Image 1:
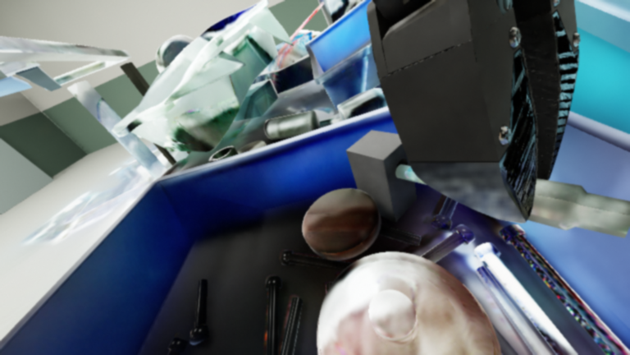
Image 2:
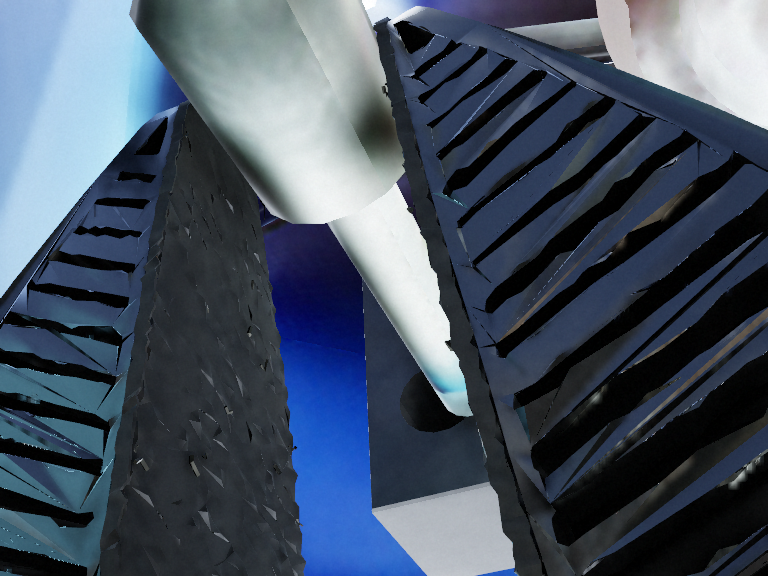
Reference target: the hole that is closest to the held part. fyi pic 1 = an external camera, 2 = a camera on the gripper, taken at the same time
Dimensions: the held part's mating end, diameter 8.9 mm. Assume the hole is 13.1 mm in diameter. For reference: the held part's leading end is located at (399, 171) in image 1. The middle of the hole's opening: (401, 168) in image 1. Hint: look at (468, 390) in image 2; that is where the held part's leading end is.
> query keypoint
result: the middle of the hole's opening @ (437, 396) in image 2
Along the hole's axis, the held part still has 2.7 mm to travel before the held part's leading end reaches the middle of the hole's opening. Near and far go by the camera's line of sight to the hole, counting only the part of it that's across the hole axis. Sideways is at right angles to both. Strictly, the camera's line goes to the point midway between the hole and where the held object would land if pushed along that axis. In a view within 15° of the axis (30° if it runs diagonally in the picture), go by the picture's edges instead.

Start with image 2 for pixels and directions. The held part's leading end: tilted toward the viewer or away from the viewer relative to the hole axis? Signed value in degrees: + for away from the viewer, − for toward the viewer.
5

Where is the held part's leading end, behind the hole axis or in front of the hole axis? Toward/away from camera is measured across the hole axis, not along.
in front

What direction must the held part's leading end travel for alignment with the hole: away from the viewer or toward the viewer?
away

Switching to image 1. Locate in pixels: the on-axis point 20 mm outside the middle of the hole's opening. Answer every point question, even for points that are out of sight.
(431, 176)

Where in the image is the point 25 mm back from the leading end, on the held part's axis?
(439, 179)

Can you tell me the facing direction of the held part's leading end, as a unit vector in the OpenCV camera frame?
[-0.58, -0.21, 0.79]

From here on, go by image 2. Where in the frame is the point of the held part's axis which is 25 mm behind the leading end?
(418, 303)

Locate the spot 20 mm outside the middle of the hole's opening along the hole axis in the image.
(395, 324)

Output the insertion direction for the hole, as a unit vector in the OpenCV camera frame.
[0.36, 0.63, 0.69]

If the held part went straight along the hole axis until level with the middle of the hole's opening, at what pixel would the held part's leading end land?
(473, 399)

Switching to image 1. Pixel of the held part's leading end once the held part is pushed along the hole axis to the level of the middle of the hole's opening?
(396, 170)

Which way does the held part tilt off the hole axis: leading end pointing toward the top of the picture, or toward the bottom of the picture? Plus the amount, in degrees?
3° down
